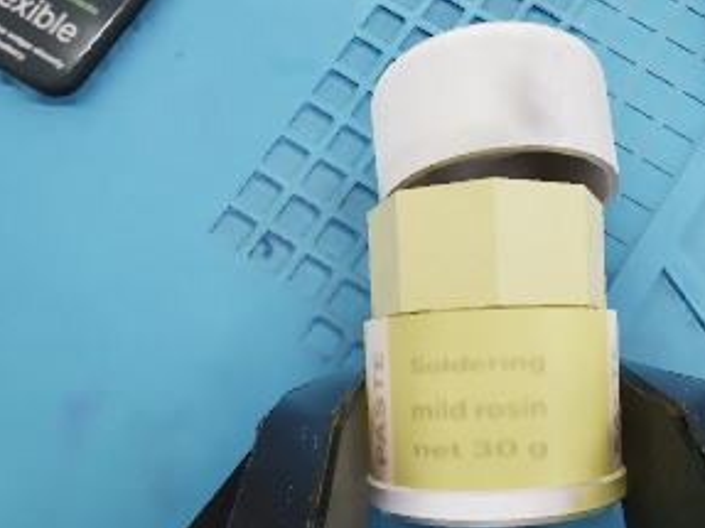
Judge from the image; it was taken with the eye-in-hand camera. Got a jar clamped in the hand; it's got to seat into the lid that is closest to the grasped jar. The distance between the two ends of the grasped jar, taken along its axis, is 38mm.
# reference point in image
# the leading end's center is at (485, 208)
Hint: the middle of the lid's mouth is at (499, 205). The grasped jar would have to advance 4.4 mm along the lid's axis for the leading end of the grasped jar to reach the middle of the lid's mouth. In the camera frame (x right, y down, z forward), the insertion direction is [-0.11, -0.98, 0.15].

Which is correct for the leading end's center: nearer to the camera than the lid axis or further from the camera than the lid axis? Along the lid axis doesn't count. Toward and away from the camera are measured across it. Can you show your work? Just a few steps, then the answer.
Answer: Leading end at (485, 208), lid at (499, 205)
Gap along the axis ≈ 4.4 mm
Pushed straight in, it lands at (481, 177)
Its miss has a component of 30.8 px nearer to the camera
Scale that way ≈ 3.11 px/mm
Offset = 30.8 / 3.11 = 9.9 mm
Final answer: nearer
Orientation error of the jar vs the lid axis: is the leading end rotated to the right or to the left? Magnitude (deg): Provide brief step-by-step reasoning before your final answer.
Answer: Leading end at (485, 208)
30 mm back along its center line: (494, 437)
If it were straight, that would be at (512, 436)
The difference has a component of 19.1 px to the left
At about 7.8 px/mm, that's 19.1 / 7.8 = 2.4 mm
Its tail end leans asin(2.4 / 30) = 5° that way, so its leading end points to the right
Final answer: 5 degrees right
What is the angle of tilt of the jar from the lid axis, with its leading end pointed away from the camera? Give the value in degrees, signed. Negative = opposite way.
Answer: -11
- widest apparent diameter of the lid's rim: 222 px
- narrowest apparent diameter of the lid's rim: 92 px
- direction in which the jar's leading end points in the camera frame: [-0.04, -1.00, -0.04]
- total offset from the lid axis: 10.1 mm
